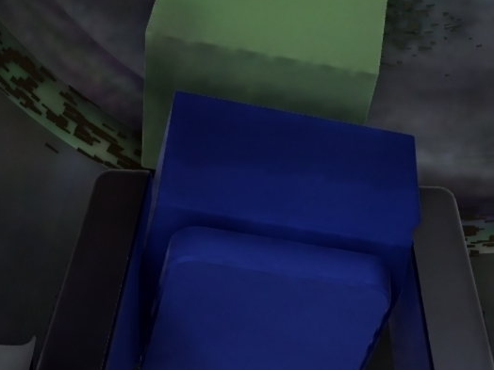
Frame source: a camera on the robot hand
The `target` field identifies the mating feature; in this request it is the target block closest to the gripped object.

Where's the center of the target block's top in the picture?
[251, 124]
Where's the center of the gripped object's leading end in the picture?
[270, 192]
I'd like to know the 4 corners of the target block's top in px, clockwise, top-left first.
[144, 30], [380, 73], [344, 205], [138, 170]
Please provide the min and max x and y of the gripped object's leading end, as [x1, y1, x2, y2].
[137, 88, 415, 280]
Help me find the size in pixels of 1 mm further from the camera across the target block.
4.3
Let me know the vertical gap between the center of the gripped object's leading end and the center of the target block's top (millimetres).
11 mm
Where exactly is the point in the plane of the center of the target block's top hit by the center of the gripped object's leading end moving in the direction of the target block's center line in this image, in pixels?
[282, 129]
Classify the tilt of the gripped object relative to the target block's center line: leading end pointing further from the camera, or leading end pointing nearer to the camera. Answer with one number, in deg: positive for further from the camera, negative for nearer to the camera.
+7.6
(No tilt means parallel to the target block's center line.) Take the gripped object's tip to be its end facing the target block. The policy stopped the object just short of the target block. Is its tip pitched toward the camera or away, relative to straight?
Its tip is pitched away from the camera.
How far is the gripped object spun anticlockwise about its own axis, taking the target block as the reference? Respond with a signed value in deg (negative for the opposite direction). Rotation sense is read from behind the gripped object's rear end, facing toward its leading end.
-5.9
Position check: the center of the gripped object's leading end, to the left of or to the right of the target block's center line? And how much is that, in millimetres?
Right, 4 mm
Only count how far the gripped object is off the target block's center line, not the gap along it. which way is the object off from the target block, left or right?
right
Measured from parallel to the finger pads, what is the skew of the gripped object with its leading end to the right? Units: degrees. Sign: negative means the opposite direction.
+0.7
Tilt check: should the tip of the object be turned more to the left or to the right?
right
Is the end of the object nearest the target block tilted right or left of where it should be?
left
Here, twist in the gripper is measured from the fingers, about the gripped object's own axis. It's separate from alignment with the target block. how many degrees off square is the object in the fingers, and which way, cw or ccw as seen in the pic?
9.6° cw
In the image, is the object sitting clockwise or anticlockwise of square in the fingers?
clockwise
